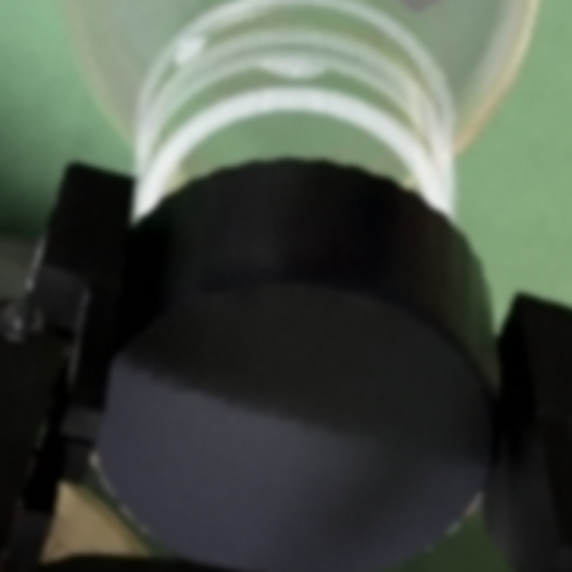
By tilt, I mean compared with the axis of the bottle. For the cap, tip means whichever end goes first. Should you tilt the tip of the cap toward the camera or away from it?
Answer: away
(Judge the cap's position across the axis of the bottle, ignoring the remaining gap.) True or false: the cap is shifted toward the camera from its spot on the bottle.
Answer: False
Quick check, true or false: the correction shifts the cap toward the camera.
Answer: True
